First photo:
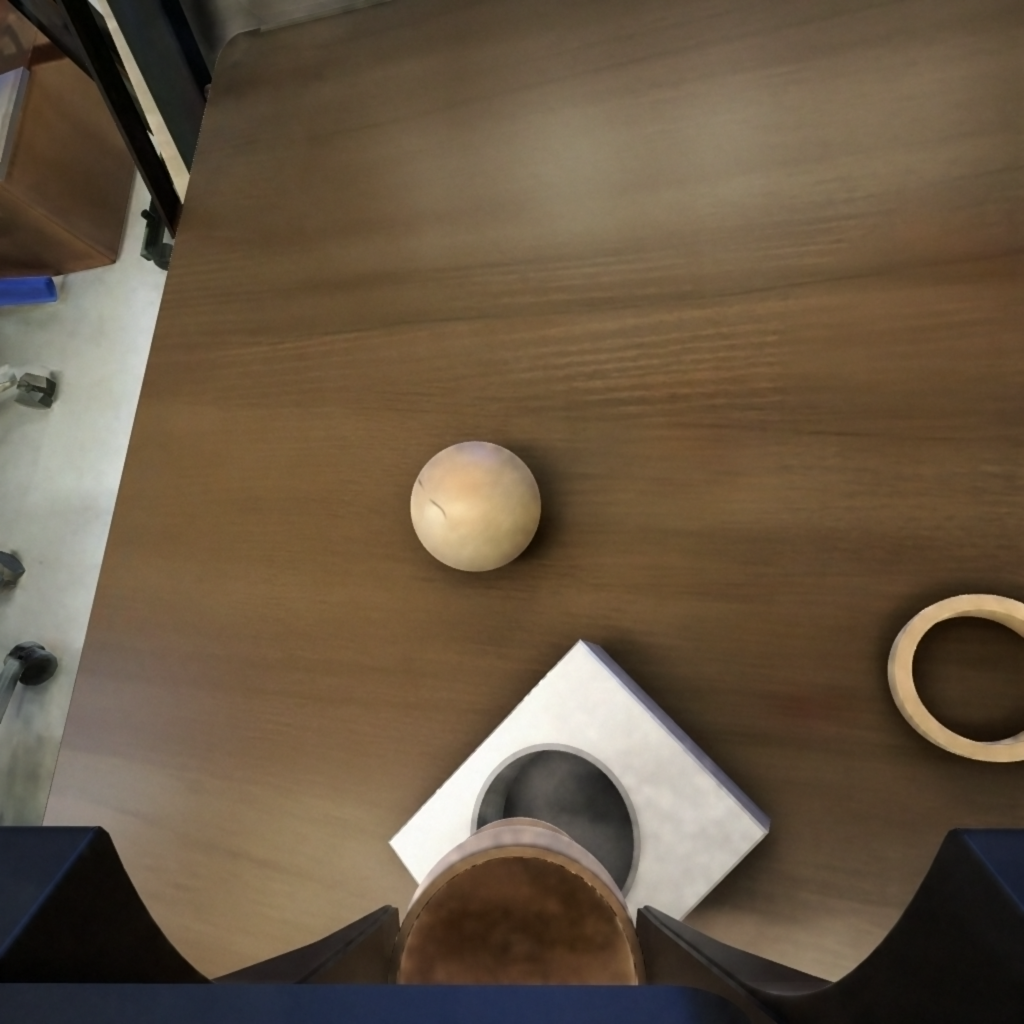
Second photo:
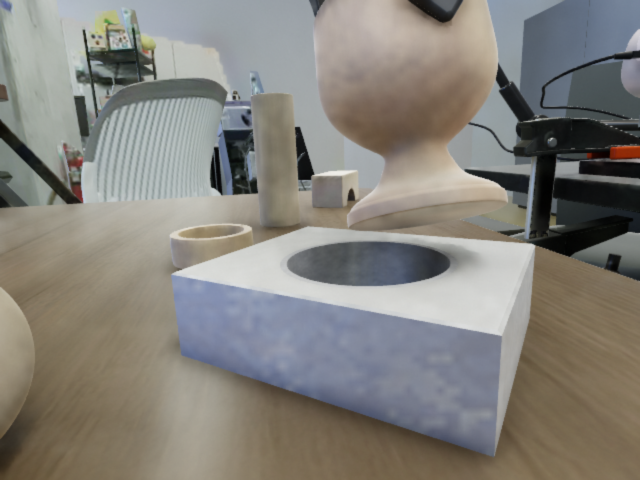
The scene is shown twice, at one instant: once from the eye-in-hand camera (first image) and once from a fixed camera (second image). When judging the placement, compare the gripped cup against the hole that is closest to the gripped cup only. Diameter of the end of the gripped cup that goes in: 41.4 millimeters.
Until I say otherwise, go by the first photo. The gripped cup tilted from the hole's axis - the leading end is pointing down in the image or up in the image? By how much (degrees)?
0°
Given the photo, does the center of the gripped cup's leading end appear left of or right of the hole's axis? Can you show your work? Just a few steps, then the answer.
Leading end at (518, 904), hole at (552, 835)
Gap along the axis ≈ 11.3 mm
Pushed straight in, it lands at (533, 894)
Its miss has a component of 19.7 px left
Scale that way ≈ 3.56 px/mm
Offset = 19.7 / 3.56 = 5.5 mm
Answer: Left
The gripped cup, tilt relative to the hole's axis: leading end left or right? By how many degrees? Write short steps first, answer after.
Leading end at (518, 904)
50 mm back along its center line: (517, 973)
If it were straight, that would be at (431, 967)
The difference has a component of 80.6 px right
At about 4.92 px/mm, that's 80.6 / 4.92 = 16.4 mm
Its rear end leans asin(16.4 / 50) = 19° that way, so its leading end points left
Answer: 19° left
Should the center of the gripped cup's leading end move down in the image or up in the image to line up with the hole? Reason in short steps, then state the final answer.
Leading end at (518, 904), hole at (552, 835)
Gap along the axis ≈ 11.3 mm
Pushed straight in, it lands at (533, 894)
Its miss has a component of 59.5 px down in the image
Scale that way ≈ 4.06 px/mm
Offset = 59.5 / 4.06 = 14.7 mm
Answer: Up
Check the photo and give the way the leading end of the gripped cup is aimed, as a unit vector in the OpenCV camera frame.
[0.01, 0.26, 0.97]
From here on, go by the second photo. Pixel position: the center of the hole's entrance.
(366, 259)
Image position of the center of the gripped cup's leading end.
(424, 218)
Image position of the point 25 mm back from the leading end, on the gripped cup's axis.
(411, 128)
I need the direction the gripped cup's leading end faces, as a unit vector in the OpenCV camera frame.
[0.12, 0.99, -0.10]
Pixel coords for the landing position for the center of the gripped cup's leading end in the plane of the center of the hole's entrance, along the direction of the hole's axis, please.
(424, 259)
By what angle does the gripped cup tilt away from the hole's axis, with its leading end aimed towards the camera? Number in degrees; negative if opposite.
17
